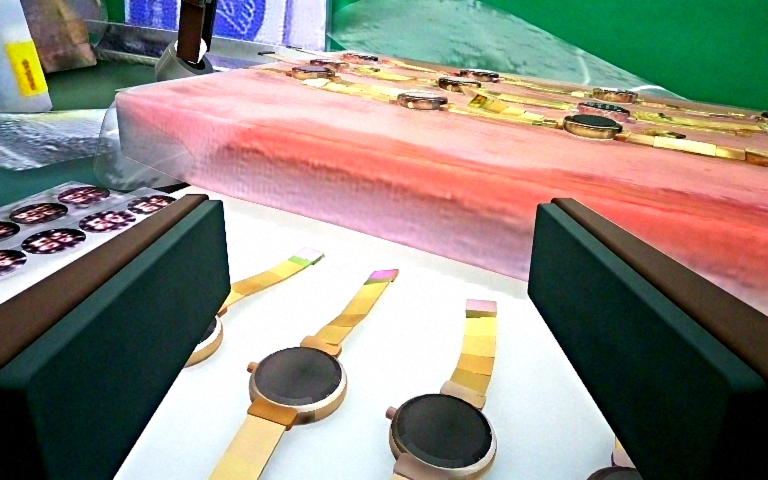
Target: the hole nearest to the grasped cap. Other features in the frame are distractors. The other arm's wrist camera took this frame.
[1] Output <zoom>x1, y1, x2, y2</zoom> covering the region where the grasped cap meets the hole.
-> <zoom>130, 0, 230, 100</zoom>
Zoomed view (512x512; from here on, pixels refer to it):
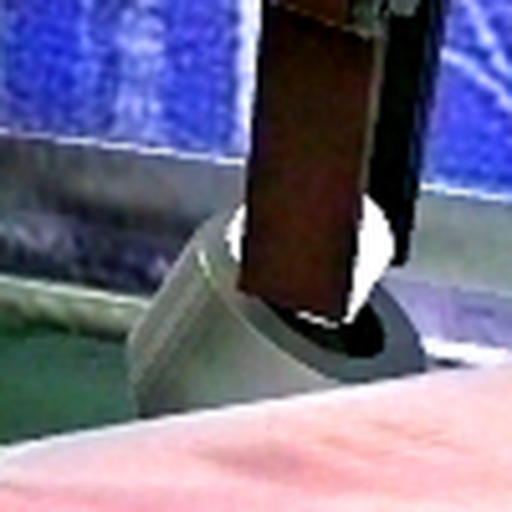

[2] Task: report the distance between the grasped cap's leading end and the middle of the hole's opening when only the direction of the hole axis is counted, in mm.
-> 2.0 mm

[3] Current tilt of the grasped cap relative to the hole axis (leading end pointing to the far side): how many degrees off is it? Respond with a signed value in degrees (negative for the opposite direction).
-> -1

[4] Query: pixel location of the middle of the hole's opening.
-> (316, 301)

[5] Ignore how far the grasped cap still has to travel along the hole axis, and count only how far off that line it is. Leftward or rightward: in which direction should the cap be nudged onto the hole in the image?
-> Rightward

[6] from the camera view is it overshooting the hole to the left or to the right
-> to the left

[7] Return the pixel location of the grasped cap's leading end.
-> (292, 271)

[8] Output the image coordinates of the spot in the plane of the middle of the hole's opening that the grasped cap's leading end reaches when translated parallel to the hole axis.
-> (287, 279)
